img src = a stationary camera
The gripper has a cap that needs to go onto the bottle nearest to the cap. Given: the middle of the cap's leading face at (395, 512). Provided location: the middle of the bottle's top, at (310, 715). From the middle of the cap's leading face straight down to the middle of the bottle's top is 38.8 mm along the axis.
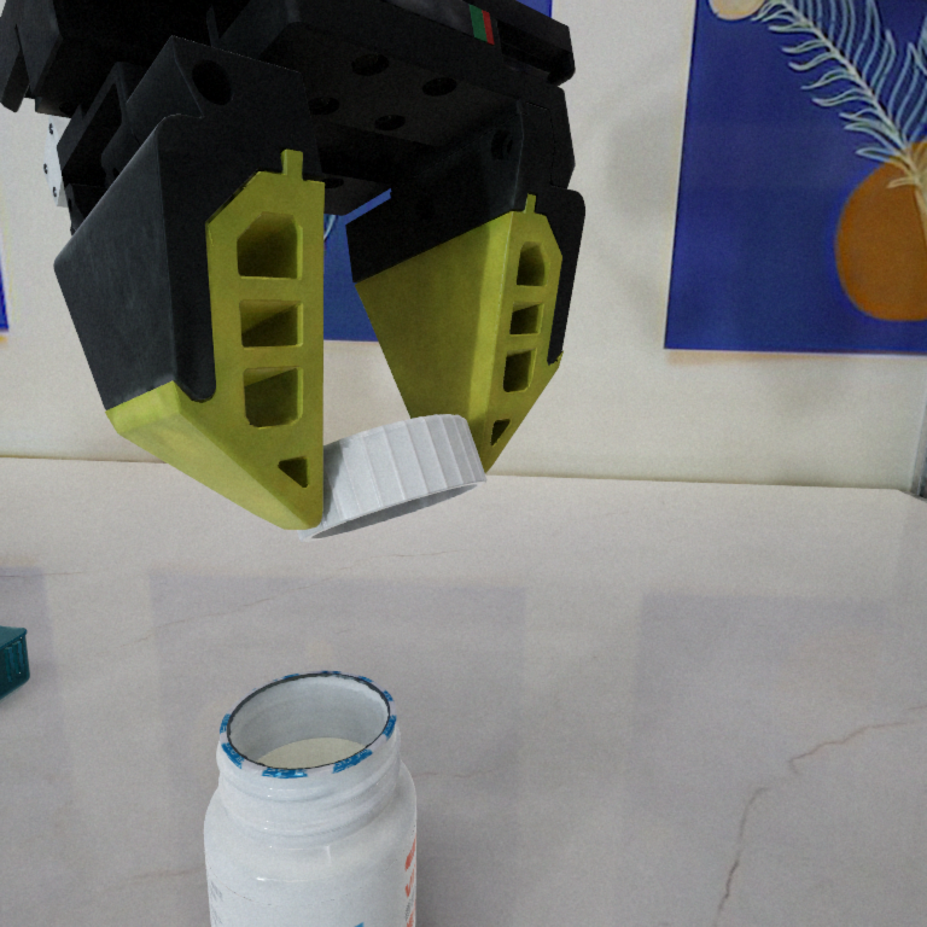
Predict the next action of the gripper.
Swing the cap's top 16° right and 23° to the near side, pivoting on its leading end. Move the cap 18.6 mm left and 13.6 mm to the near side. Then slide it straight on.
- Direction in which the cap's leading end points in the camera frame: [0.31, 0.94, -0.11]
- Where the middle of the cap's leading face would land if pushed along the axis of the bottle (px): (396, 673)
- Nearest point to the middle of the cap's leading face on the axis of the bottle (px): (303, 536)
